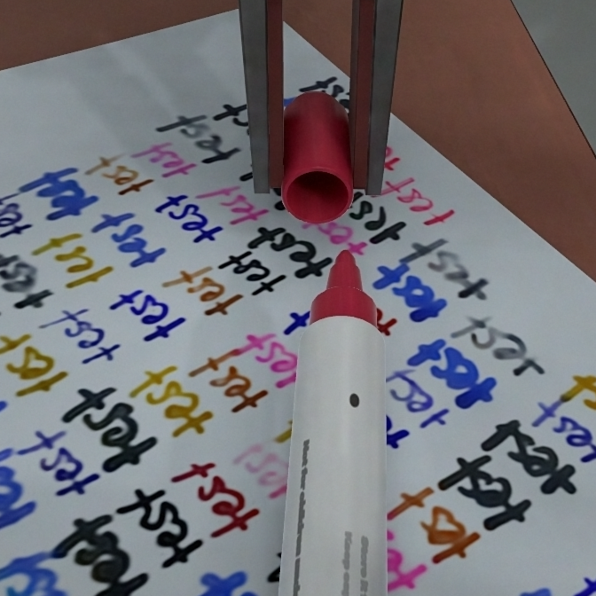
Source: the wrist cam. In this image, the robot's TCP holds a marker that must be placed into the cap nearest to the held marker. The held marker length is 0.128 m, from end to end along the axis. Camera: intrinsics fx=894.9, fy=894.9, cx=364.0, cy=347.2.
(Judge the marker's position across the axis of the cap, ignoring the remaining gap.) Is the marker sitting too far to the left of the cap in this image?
No

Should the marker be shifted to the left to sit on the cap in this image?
Yes

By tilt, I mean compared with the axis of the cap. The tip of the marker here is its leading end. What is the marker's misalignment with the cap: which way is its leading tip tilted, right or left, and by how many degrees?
Right, 4 degrees
